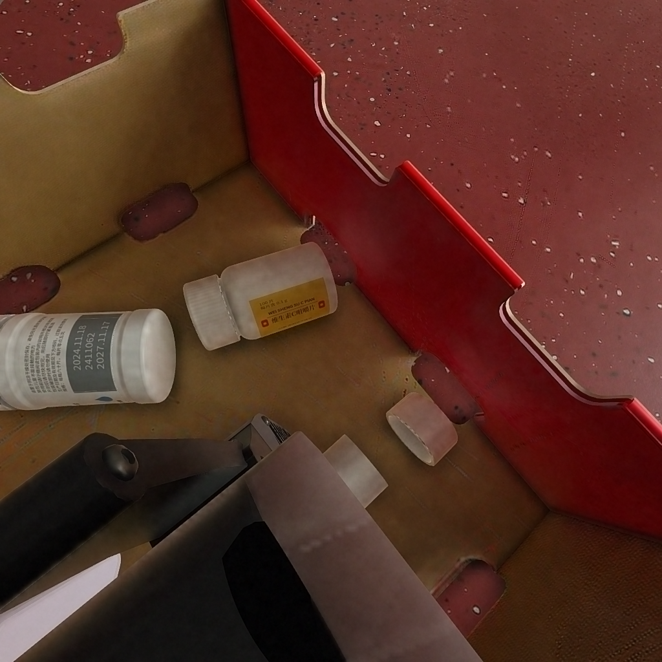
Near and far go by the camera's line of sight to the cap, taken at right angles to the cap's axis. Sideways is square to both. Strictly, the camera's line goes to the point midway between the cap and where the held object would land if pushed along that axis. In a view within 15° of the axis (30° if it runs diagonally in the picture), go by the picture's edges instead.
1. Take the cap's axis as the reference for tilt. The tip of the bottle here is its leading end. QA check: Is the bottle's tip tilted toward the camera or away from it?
The tip is tilted 3° toward the camera.
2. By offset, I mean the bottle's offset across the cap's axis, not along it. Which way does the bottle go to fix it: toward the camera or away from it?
Away from the camera, 14.1 mm.
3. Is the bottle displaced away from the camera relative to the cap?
No
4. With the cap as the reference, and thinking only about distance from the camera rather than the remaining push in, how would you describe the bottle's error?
Closer to the camera than the target
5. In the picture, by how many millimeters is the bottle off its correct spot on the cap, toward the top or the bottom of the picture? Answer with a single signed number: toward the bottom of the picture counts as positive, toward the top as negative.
-5.8 mm
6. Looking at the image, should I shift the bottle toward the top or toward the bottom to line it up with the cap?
Shift it toward the bottom of the image.
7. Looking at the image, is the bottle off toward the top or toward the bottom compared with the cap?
It's off toward the top of the image.
